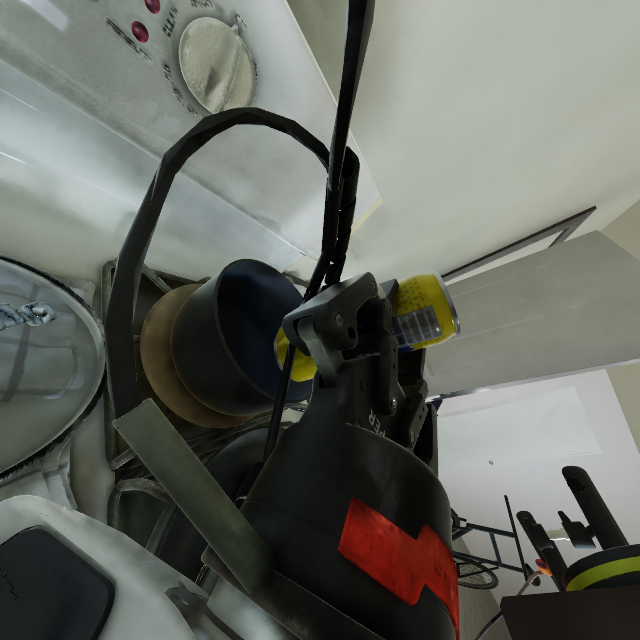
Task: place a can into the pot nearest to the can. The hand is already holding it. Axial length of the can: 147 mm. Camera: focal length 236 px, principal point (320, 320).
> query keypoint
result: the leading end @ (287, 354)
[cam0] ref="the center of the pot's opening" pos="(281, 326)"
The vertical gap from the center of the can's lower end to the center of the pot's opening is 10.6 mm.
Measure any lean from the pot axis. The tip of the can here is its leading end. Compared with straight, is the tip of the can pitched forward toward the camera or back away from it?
The tip is pitched forward toward the camera.
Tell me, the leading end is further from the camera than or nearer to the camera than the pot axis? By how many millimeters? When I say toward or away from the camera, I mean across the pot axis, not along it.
nearer, 26.3 mm
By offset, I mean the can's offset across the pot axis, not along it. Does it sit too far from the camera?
No.
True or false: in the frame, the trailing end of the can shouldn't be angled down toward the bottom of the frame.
True
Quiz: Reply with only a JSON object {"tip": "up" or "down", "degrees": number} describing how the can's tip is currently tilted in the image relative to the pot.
{"tip": "up", "degrees": 4.9}
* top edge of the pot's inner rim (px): (250, 260)
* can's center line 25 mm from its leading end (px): (309, 347)
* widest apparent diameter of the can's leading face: 49 px
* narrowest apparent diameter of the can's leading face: 25 px
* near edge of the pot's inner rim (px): (227, 346)
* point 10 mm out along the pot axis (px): (288, 322)
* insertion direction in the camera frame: [-0.81, 0.39, 0.43]
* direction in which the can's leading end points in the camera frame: [-0.88, 0.33, 0.35]
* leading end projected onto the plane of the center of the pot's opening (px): (280, 358)
